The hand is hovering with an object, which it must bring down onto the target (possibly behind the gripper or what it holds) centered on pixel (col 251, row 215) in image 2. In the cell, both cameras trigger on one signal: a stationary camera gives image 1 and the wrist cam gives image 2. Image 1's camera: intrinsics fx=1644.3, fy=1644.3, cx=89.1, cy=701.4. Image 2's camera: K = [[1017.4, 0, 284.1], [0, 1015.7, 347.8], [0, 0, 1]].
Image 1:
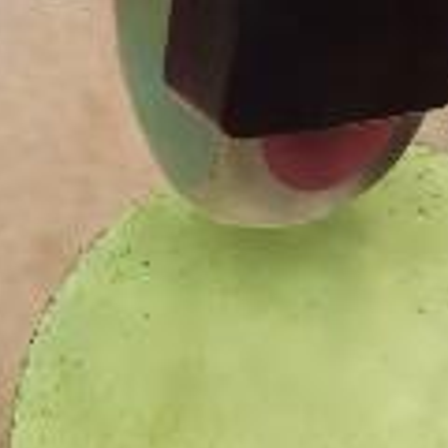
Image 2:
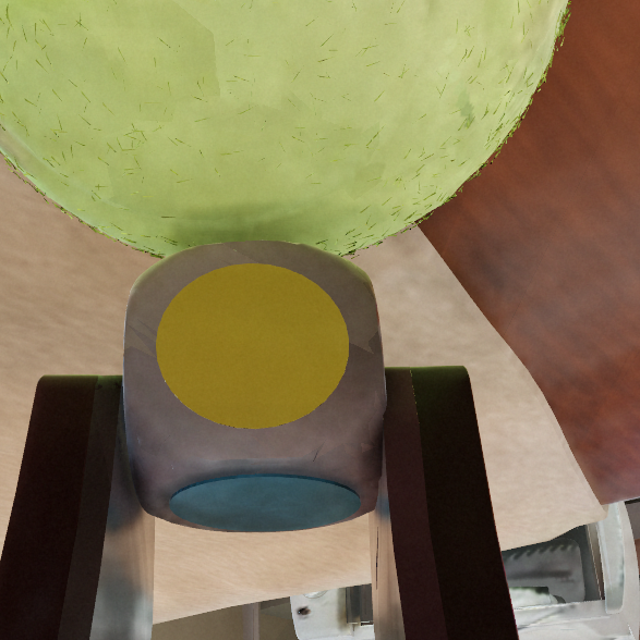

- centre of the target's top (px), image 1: (311, 200)
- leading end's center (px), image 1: (271, 155)
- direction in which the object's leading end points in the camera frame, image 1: [0.15, 0.61, 0.78]
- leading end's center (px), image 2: (254, 294)
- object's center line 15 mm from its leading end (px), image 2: (256, 453)
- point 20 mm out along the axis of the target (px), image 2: (254, 423)
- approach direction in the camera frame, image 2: [-0.03, -0.88, 0.47]
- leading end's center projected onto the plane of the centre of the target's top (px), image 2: (253, 238)
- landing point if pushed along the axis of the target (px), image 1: (275, 216)
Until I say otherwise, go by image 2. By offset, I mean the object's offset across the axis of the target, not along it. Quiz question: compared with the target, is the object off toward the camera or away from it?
Away from it
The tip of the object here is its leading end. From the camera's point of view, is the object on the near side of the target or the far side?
The far side.
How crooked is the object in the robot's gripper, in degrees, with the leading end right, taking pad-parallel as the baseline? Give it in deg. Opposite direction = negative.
-1
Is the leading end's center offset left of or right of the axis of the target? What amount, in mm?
0 mm
